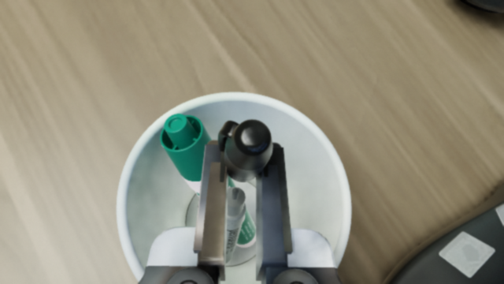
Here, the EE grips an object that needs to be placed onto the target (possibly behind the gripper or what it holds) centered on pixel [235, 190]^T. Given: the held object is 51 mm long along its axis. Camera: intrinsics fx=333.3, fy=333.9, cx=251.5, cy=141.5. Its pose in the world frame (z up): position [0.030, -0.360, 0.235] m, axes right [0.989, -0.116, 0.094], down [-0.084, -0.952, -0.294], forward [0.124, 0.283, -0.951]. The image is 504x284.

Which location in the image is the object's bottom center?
x=242, y=164
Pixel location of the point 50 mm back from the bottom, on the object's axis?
x=252, y=135
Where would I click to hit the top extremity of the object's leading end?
x=243, y=146
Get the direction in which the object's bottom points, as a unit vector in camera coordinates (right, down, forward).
[-0.06, 0.17, 0.98]
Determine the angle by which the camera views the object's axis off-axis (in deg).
6°
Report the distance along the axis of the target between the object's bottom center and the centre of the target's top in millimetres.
Unclear when looking along the axis: probably 13 to 27 mm. A side view would settle it.
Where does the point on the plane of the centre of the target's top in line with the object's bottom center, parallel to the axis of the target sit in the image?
x=239, y=175
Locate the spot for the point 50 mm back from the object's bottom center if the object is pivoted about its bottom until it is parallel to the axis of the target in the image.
x=260, y=104
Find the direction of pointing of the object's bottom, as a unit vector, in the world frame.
[0.05, 0.12, -0.99]
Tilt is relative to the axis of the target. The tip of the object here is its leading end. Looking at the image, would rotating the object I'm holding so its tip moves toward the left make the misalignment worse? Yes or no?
No
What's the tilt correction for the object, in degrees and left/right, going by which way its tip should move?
2° left
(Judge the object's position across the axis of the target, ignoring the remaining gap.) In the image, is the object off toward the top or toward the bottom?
Top
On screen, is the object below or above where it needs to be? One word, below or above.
above
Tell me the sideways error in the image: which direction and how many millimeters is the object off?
Right, 1.4 mm
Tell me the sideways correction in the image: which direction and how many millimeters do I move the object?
Left, 1.4 mm
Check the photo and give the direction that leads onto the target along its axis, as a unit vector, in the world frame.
[0.00, 0.00, -1.00]
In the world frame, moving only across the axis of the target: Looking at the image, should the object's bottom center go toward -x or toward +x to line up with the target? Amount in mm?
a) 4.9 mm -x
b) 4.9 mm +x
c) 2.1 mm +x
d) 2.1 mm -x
d
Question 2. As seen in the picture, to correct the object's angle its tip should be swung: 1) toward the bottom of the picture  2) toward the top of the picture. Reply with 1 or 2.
1
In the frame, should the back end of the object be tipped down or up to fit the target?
up
